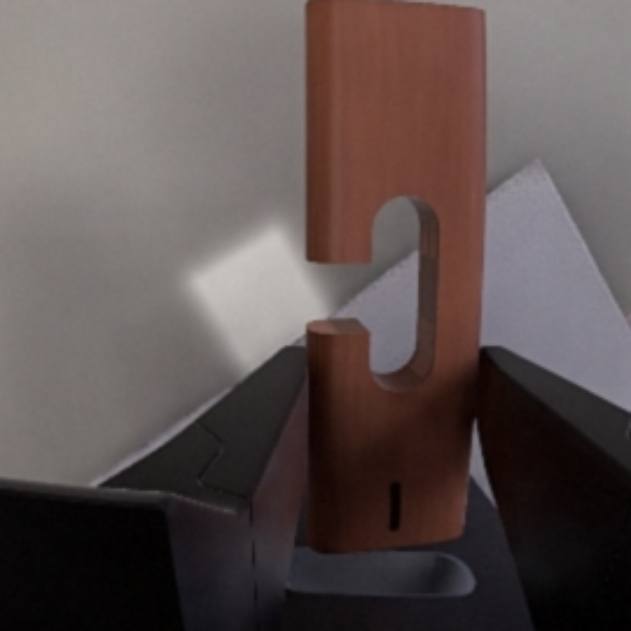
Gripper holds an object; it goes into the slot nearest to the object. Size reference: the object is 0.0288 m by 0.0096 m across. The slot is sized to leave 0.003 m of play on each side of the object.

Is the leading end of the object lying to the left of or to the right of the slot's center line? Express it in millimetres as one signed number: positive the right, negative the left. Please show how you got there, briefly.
Leading end at (385,533), slot at (375,571)
Gap along the axis ≈ 8.6 mm
Pushed straight in, it lands at (378,573)
Its miss has a component of 3.9 px to the right
Scale that way ≈ 5.42 px/mm
Offset = 3.9 / 5.42 = 0.7 mm
Answer: 0.7
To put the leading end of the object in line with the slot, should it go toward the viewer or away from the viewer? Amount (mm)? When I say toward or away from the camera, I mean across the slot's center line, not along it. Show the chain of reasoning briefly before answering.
Leading end at (385,533), slot at (375,571)
Gap along the axis ≈ 8.6 mm
Pushed straight in, it lands at (378,573)
Its miss has a component of 1.4 px toward the viewer
Scale that way ≈ 2.64 px/mm
Offset = 1.4 / 2.64 = 0.5 mm
Answer: Away, 0.5 mm
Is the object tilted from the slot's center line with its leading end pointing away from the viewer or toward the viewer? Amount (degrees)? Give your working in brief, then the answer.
If it were straight, the object would be seen about 63° from end-on
It's seen about 58° from end-on
Its tail end leans 63 - 58 = 5° toward the viewer, so its leading end points away from the viewer
Answer: Away, 5 degrees
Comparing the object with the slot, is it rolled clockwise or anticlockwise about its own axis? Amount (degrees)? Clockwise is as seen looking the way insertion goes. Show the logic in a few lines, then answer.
Across its leading end, its midline runs from (306,541) to (460,524)
Matched to the slot, that would run from (305,537) to (462,528)
So it's rolled about 6° anticlockwise
Answer: Anticlockwise, 6 degrees
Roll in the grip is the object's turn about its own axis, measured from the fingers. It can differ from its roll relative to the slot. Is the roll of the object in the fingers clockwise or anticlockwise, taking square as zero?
Anticlockwise
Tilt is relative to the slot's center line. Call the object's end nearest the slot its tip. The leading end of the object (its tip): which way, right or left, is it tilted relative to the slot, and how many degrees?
Right, 5°
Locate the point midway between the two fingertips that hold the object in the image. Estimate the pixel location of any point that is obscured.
(381,376)
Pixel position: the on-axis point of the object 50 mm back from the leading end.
(396,256)
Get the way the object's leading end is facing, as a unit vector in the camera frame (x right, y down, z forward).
[0.00, 0.99, 0.16]
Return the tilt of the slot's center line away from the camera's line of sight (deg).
60 degrees
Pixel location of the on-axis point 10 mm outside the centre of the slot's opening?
(383,525)
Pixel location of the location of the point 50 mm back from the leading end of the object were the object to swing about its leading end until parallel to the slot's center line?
(425,255)
